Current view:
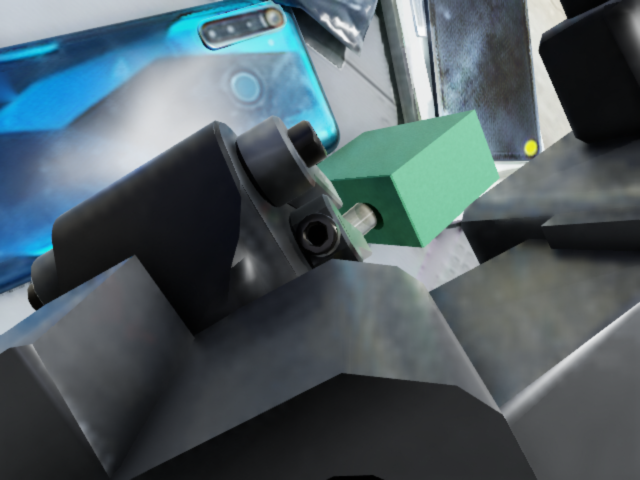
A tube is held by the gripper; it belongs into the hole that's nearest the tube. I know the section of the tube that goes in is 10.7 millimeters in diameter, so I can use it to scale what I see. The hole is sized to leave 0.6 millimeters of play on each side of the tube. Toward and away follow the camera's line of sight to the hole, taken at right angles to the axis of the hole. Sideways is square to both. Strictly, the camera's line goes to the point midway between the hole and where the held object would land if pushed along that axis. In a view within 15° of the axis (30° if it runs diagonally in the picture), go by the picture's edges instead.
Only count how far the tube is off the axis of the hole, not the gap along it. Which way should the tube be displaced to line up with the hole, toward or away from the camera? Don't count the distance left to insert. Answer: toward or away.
away
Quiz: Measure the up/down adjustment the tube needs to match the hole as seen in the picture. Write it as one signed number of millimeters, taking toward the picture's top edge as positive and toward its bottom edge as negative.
-1.8 mm
